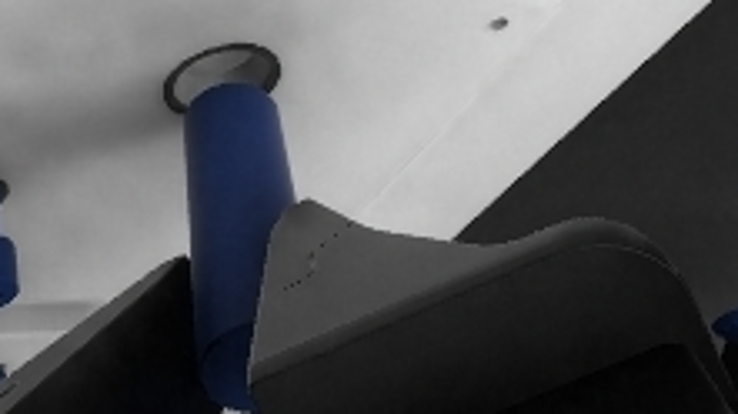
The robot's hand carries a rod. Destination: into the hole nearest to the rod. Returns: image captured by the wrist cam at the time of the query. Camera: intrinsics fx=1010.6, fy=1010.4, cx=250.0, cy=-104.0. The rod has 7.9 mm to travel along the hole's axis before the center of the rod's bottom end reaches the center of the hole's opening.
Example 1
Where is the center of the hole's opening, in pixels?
[222, 82]

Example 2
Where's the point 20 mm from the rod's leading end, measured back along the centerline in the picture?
[242, 204]

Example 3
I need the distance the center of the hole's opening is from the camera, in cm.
17.6 cm

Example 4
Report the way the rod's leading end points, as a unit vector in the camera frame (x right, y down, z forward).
[-0.10, -0.42, 0.90]

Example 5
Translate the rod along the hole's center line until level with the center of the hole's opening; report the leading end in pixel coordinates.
[220, 81]

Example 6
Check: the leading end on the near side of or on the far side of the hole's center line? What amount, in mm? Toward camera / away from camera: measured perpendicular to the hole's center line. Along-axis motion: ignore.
0 mm

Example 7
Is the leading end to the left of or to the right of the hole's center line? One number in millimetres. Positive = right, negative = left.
0

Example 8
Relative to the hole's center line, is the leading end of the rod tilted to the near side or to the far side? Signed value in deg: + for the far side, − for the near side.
21

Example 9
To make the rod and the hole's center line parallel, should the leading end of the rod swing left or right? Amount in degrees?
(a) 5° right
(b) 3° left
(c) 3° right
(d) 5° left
d

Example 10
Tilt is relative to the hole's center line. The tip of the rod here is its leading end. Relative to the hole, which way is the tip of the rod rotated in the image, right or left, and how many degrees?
Right, 5 degrees
